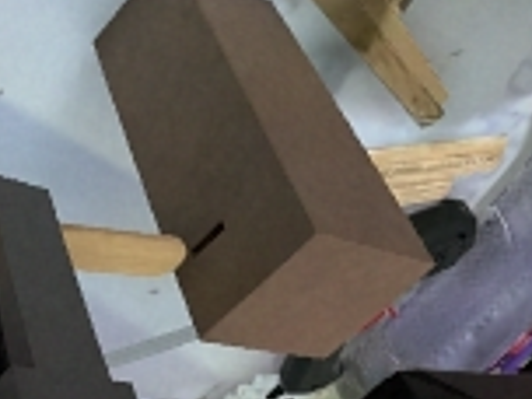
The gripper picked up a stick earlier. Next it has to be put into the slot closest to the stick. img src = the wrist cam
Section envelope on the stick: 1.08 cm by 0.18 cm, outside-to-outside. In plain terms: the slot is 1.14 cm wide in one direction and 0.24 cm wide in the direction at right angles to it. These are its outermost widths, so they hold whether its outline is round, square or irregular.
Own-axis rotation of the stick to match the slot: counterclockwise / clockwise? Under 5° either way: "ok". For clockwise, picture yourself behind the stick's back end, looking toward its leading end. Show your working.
Across its leading end, its midline runs from [173, 270] to [189, 246]
Matched to the slot, that would run from [172, 268] to [191, 248]
So it's rolled about 11° counterclockwise
Final answer: clockwise
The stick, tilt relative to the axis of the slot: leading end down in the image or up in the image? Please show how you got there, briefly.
Leading end at [181, 258]
30 mm back along its center line: [72, 248]
If it were straight, that would be at [72, 230]
The difference has a component of 17.3 px down in the image
At about 4.84 px/mm, that's 17.3 / 4.84 = 3.6 mm
Its back end leans asin(3.6 / 30) = 7° that way, so its leading end points up in the image
Final answer: up
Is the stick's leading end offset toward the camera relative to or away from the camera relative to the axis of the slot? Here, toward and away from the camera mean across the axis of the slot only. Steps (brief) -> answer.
Leading end at [181, 258], slot at [207, 239]
Gap along the axis ≈ 2.7 mm
Pushed straight in, it lands at [190, 260]
Its miss has a component of 11.0 px away from the camera
Scale that way ≈ 2.94 px/mm
Offset = 11.0 / 2.94 = 3.7 mm
Final answer: away
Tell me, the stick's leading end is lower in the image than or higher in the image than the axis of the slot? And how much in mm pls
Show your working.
Leading end at [181, 258], slot at [207, 239]
Gap along the axis ≈ 2.7 mm
Pushed straight in, it lands at [190, 260]
Its miss has a component of 24.6 px down in the image
Scale that way ≈ 4.39 px/mm
Offset = 24.6 / 4.39 = 5.6 mm
Final answer: 5.6 mm lower
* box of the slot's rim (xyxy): [190, 219, 225, 259]
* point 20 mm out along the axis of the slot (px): [138, 220]
